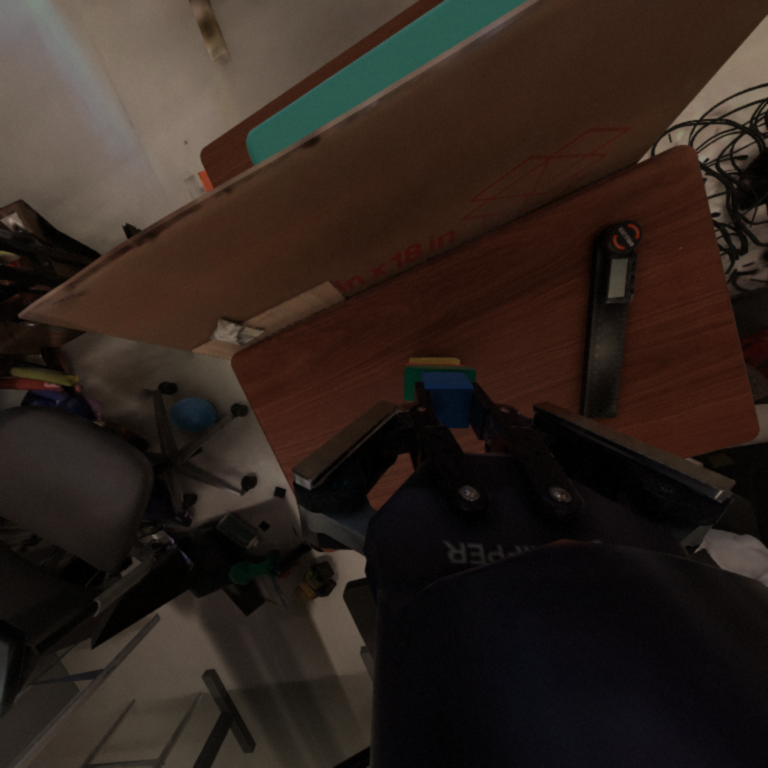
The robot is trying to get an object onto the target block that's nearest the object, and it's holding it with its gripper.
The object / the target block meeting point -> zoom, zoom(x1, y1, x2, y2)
zoom(360, 320, 490, 450)
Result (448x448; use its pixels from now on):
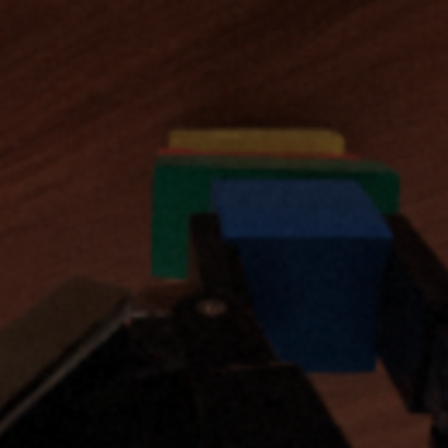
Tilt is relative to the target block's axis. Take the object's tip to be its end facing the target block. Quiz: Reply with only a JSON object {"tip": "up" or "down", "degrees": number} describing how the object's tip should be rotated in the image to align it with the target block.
{"tip": "down", "degrees": 14}
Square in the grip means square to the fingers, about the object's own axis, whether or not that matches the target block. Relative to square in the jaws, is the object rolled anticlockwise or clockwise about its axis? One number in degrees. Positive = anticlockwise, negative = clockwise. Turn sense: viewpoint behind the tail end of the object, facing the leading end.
0
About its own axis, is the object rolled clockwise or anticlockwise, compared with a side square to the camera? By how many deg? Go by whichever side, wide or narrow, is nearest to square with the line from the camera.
clockwise, 23°
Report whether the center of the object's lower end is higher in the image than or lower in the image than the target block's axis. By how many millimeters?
higher, 1.6 mm
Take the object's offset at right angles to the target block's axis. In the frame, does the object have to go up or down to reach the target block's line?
It has to go down in the frame.
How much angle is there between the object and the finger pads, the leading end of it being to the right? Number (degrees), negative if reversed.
0
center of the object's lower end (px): (278, 241)
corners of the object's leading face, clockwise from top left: (210, 178), (357, 178), (342, 301), (204, 299)
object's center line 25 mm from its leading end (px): (300, 298)
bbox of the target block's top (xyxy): [149, 164, 402, 288]
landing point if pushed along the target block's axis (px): (267, 219)
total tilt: 14°
